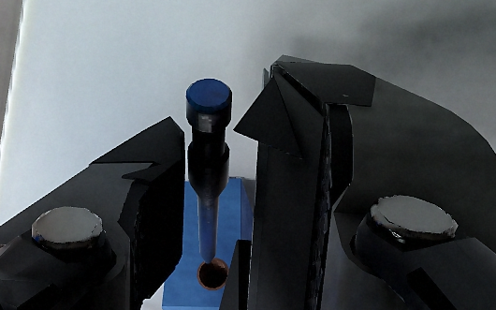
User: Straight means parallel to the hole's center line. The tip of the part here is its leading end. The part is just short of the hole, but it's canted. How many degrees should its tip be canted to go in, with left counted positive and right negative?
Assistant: -13°
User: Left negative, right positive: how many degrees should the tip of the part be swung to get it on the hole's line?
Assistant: 13°
